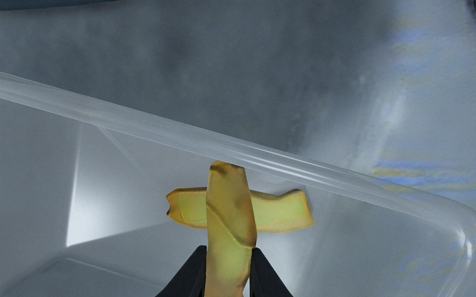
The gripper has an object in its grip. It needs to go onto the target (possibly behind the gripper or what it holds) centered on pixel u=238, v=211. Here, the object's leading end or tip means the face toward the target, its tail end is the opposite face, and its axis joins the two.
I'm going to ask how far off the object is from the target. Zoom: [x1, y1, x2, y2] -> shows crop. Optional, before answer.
[140, 47, 390, 297]
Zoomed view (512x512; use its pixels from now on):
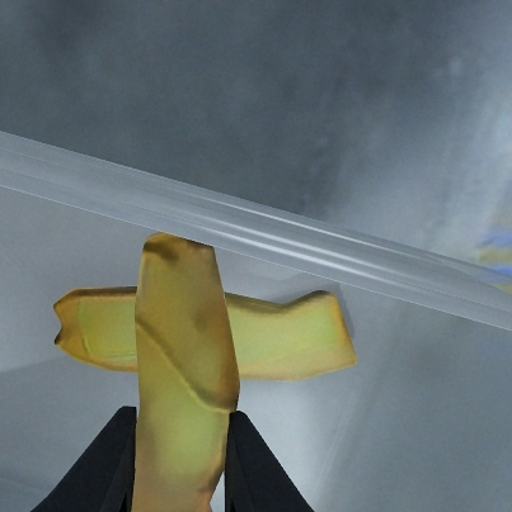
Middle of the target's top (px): (201, 337)
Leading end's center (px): (182, 419)
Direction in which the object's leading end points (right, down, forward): [-0.01, -0.35, 0.94]
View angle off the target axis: 28°
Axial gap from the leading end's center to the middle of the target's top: 30 mm
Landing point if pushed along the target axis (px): (198, 343)

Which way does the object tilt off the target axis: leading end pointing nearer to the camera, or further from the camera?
Nearer

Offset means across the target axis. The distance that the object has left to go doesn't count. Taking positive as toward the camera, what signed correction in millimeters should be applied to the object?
+2 mm

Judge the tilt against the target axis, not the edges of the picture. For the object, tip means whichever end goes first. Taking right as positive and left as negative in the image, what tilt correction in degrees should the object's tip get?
7°

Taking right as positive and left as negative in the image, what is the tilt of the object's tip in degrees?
-7°
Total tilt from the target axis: 9°
